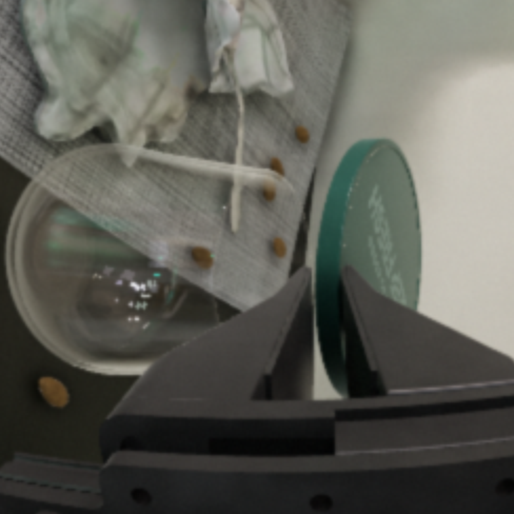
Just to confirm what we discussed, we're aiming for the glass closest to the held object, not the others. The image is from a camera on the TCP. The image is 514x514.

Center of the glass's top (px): (270, 273)
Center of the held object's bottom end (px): (369, 270)
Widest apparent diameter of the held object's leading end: 263 px
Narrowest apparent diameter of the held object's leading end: 90 px
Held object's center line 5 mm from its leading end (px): (383, 271)

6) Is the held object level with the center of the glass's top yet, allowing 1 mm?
No
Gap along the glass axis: 31 mm
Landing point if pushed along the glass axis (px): (285, 267)
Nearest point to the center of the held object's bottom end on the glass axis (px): (357, 278)
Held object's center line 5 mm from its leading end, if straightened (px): (383, 271)

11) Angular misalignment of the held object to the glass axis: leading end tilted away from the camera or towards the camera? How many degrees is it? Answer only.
Away, 1.1°

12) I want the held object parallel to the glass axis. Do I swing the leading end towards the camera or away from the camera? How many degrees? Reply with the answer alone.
Towards, 1.1°

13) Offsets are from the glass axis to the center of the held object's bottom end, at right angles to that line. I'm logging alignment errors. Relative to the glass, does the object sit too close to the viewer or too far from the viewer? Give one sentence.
It sits too far from the viewer.

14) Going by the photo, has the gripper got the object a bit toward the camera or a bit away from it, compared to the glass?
A bit away from the camera, 12 mm.

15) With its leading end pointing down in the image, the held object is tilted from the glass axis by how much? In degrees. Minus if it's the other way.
-0.8
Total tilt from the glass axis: 1.4°
